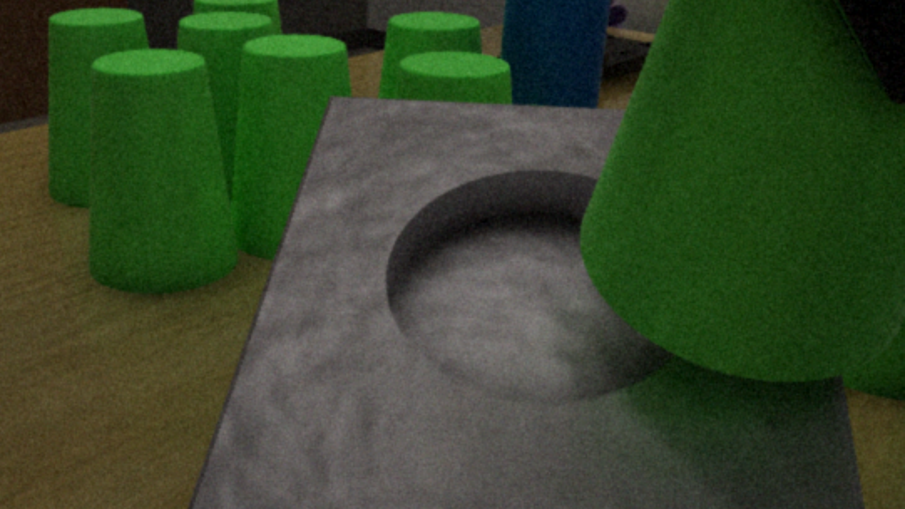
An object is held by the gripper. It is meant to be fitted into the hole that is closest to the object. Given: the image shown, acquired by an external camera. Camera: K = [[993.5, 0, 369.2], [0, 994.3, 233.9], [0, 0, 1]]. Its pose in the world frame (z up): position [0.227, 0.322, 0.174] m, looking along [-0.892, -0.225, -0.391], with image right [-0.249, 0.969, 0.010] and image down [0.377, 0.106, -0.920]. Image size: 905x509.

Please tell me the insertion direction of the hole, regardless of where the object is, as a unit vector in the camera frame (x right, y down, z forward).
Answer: [0.09, 0.70, 0.71]

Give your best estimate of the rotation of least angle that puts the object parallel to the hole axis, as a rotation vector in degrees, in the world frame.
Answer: [5, 4, -2]

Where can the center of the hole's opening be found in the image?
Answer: (539, 273)

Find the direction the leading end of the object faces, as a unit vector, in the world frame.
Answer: [-0.32, -0.10, -0.94]

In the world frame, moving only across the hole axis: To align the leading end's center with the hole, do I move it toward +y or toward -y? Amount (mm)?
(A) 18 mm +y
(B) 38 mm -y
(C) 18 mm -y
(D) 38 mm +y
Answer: B

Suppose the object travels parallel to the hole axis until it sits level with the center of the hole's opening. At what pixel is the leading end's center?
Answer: (728, 291)

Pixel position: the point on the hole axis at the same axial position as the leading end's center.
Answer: (541, 242)

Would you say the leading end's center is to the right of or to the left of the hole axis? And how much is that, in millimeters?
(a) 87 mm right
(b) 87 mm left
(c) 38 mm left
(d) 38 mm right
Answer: d

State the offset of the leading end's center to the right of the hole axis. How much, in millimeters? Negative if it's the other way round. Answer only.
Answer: 38

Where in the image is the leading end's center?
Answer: (737, 259)

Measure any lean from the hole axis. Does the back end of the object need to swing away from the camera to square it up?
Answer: No

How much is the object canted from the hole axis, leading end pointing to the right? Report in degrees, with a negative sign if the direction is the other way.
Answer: -6
